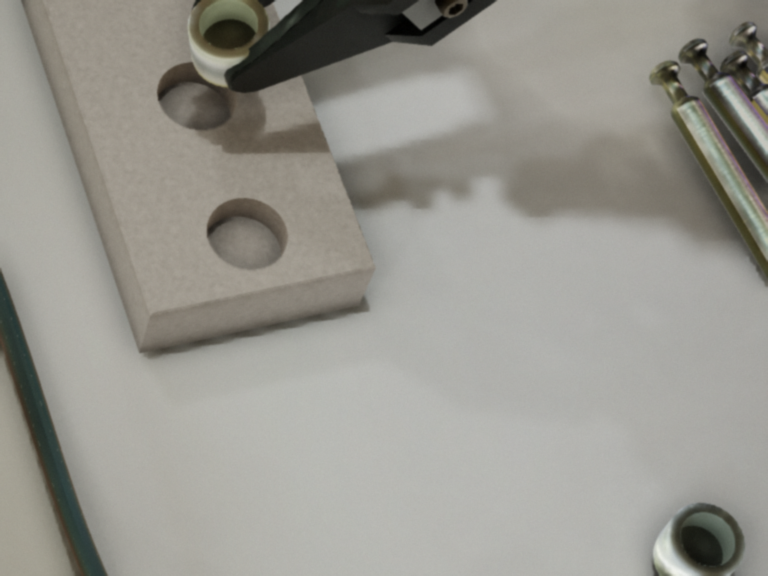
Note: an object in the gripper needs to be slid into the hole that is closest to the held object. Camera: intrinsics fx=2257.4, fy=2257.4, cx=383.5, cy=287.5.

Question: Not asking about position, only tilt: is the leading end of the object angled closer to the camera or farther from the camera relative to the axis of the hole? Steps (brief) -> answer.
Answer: Leading end at [230, 58]
10 mm back along its center line: [229, 29]
If it were straight, that would be at [239, 28]
The difference has a component of 3.4 px closer to the camera
At about 4.43 px/mm, that's 3.4 / 4.43 = 0.8 mm
Its tail end leans asin(0.8 / 10) = 5° that way, so its leading end points farther from the camera
Final answer: Farther

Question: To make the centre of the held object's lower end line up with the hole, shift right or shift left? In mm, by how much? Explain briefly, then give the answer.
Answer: Leading end at [230, 58], hole at [197, 95]
Gap along the axis ≈ 16.3 mm
Pushed straight in, it lands at [217, 105]
Its miss has a component of 21.9 px right
Scale that way ≈ 5.21 px/mm
Offset = 21.9 / 5.21 = 4.2 mm
Final answer: Left, 4.2 mm

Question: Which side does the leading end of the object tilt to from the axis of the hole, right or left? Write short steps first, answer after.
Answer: Leading end at [230, 58]
10 mm back along its center line: [229, 29]
If it were straight, that would be at [239, 28]
The difference has a component of 10.3 px left
At about 5.5 px/mm, that's 10.3 / 5.5 = 1.9 mm
Its tail end leans asin(1.9 / 10) = 11° that way, so its leading end points right
Final answer: Right

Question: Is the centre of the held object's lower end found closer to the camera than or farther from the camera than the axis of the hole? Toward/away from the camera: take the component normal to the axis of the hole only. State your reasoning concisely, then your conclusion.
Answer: Leading end at [230, 58], hole at [197, 95]
Gap along the axis ≈ 16.3 mm
Pushed straight in, it lands at [217, 105]
Its miss has a component of 4.1 px closer to the camera
Scale that way ≈ 4.29 px/mm
Offset = 4.1 / 4.29 = 1.0 mm
Final answer: Closer
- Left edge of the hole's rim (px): [158, 84]
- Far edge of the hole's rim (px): [206, 64]
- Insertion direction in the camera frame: [-0.22, 0.47, 0.85]
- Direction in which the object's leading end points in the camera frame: [-0.02, 0.45, 0.89]
